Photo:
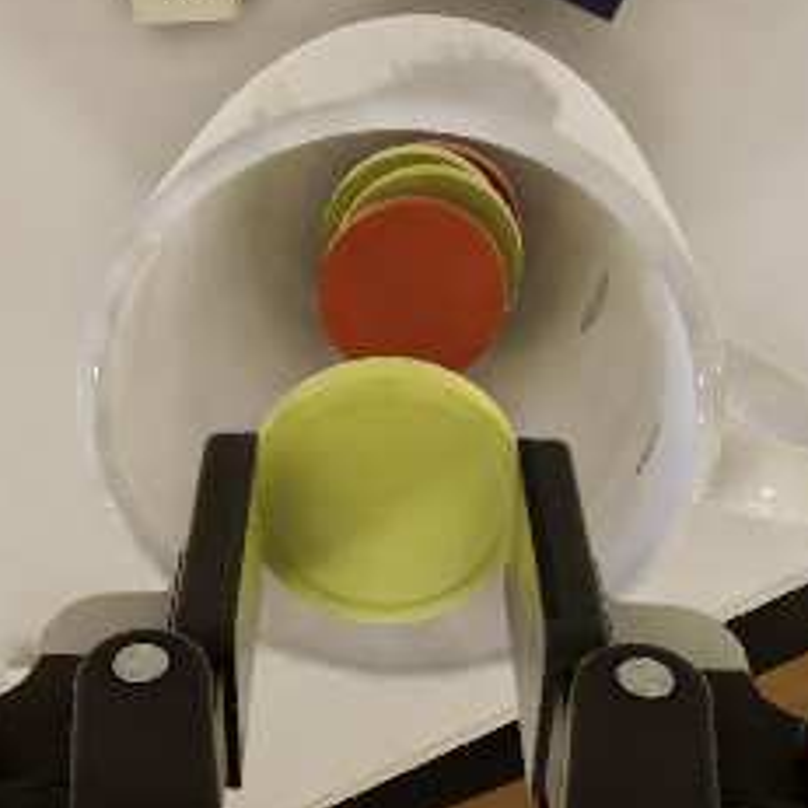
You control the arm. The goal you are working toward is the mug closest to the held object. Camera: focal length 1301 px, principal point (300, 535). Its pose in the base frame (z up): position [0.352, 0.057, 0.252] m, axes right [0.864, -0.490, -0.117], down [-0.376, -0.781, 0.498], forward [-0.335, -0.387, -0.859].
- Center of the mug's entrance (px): (392, 429)
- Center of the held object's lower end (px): (385, 484)
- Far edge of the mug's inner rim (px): (360, 669)
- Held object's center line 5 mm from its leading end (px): (385, 504)
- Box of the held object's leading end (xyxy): [247, 355, 523, 599]
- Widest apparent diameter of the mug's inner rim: 599 px
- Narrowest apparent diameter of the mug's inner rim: 538 px
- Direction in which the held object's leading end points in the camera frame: [0.05, -0.50, 0.86]
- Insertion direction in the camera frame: [0.12, -0.50, 0.86]
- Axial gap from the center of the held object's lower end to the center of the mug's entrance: 13.7 mm
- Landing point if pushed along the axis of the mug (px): (391, 434)
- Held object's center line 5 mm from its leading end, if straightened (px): (382, 504)
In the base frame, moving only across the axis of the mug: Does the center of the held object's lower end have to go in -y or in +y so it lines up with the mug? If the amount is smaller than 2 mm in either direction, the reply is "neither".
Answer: neither
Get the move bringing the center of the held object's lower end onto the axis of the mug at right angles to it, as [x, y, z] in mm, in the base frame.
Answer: [0.4, 0.6, 0.0]
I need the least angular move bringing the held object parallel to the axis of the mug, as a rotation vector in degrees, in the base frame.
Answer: [-2, -3, 0]
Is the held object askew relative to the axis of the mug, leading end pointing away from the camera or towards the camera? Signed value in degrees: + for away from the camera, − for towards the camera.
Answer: 0
